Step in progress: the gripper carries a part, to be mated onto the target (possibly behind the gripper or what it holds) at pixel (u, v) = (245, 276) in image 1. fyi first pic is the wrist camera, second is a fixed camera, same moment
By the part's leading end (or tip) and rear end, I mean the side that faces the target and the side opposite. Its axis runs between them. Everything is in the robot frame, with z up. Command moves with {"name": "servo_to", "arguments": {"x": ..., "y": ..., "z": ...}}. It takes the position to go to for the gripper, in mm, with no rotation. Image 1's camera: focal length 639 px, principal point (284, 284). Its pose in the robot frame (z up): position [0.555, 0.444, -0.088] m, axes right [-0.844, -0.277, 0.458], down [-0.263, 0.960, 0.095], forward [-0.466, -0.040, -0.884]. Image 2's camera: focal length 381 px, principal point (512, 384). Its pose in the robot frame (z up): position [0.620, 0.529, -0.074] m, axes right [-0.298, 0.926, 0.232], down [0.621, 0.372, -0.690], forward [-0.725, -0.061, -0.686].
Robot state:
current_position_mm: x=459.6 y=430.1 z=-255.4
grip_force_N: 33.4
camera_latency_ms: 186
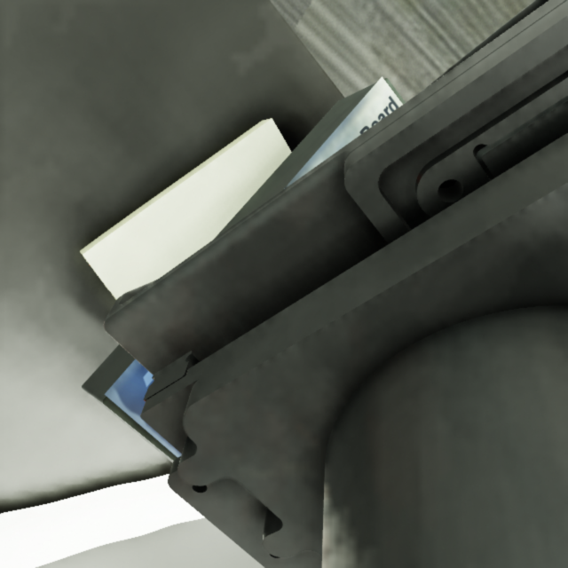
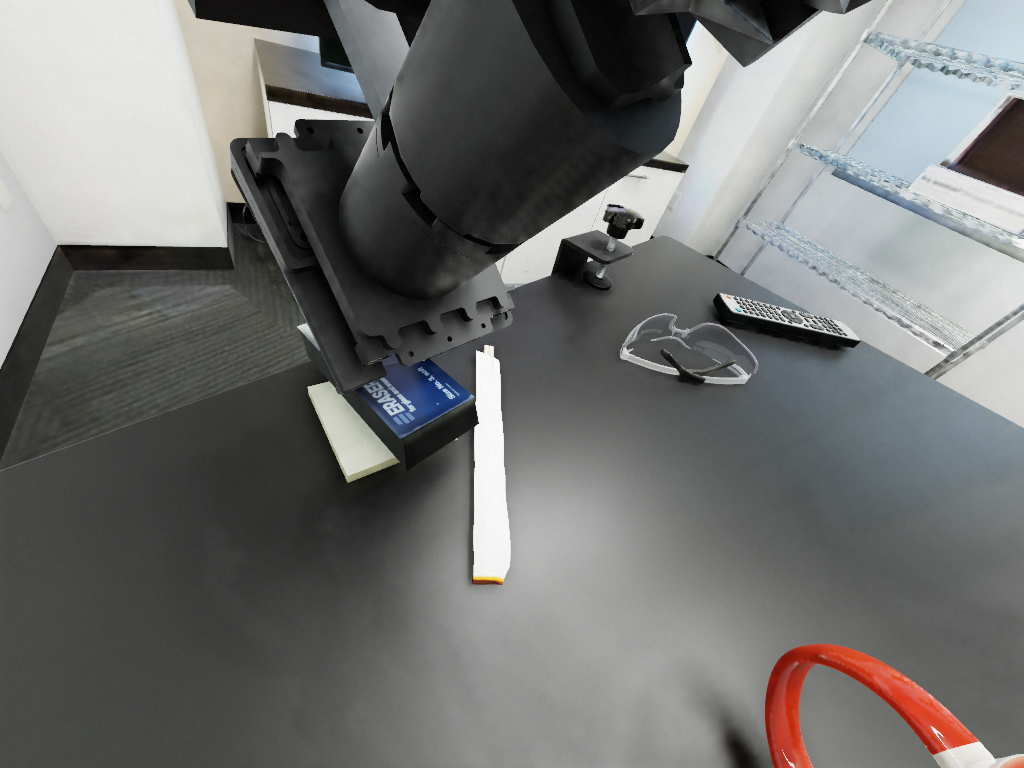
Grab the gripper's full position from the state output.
x=459.6 y=430.1 z=-255.4
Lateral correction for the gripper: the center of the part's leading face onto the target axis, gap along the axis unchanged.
{"name": "servo_to", "arguments": {"x": 464.7, "y": 429.8, "z": -255.4}}
